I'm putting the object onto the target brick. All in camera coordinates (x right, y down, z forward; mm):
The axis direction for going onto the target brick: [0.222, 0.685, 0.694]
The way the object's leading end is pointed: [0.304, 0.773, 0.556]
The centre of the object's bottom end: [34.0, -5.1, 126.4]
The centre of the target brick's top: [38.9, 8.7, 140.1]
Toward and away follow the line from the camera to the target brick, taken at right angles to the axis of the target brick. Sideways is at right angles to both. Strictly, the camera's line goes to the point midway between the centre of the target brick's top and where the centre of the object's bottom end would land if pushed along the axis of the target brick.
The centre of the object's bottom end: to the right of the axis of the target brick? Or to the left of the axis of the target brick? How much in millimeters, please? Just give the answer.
Left, 0.5 mm
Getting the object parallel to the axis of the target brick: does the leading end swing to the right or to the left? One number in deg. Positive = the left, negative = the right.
6
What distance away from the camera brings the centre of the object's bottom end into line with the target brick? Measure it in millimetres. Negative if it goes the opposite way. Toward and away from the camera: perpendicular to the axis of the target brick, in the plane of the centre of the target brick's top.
-0.2
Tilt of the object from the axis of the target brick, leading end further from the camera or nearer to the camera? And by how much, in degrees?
Nearer, 8°
